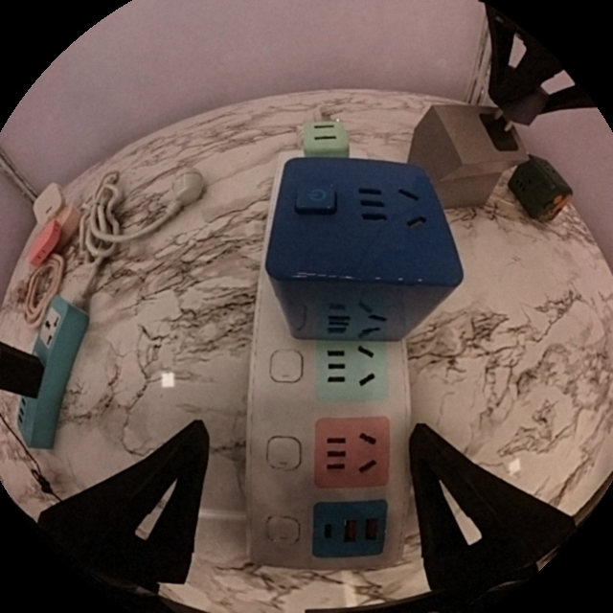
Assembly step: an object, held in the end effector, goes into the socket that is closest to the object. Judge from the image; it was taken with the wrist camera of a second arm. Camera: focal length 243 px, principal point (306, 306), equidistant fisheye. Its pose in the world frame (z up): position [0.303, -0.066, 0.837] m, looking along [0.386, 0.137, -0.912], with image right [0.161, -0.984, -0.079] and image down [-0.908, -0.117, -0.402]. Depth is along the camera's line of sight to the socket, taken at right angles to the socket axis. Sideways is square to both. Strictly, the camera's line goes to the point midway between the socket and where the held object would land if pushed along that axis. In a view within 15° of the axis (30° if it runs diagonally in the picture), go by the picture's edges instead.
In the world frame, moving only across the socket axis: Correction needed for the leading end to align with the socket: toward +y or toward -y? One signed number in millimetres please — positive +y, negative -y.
-3
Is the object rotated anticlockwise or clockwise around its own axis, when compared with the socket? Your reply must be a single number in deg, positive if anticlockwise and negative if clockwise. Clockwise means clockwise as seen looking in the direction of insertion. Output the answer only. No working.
-1
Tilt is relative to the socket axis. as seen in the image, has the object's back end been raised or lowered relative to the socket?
it's been raised.
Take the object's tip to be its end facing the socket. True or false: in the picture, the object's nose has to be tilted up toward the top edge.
True
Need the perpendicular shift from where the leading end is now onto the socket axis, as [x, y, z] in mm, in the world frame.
[-3.1, -2.6, -2.3]
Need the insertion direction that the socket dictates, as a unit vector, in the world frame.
[0.52, 0.12, -0.84]
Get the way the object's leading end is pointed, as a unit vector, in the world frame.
[0.24, 0.08, -0.97]
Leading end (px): (500, 124)
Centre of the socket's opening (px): (499, 131)
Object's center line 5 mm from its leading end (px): (503, 120)
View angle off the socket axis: 54°
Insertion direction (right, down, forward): [0.03, -0.15, 0.99]
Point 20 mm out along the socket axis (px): (515, 121)
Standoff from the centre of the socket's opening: 5 mm
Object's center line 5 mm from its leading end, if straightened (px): (503, 121)
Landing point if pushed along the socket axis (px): (496, 126)
